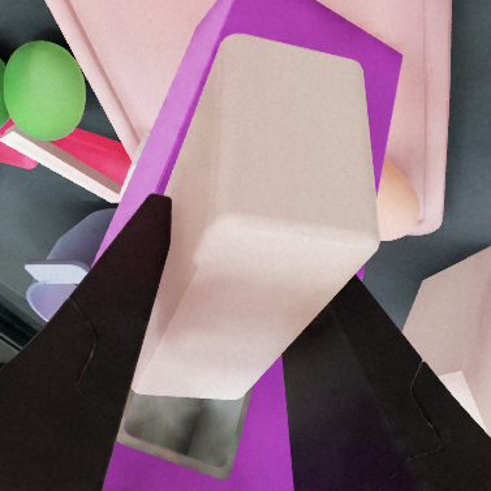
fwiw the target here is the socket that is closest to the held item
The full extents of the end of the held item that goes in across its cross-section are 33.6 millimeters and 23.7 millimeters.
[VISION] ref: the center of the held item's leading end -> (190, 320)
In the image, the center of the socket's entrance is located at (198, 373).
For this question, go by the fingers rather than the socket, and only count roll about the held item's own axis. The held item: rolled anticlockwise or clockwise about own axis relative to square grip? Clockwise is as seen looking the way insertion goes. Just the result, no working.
anticlockwise
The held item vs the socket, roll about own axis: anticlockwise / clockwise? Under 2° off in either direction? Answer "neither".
anticlockwise
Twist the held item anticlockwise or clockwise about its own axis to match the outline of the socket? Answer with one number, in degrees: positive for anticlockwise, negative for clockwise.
-13
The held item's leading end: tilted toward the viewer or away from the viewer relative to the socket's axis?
away
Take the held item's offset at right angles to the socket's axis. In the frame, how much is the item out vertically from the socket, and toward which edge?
11.2 mm, toward the top edge
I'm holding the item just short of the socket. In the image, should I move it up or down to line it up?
down
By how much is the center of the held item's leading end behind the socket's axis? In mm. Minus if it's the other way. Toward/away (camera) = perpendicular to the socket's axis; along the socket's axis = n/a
-6.0
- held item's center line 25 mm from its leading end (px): (220, 270)
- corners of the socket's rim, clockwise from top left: (174, 282), (263, 324), (224, 472), (121, 431)
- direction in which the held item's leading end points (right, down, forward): [-0.31, 0.58, 0.75]
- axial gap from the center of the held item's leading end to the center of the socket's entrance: 19.0 mm
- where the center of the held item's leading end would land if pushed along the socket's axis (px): (157, 338)
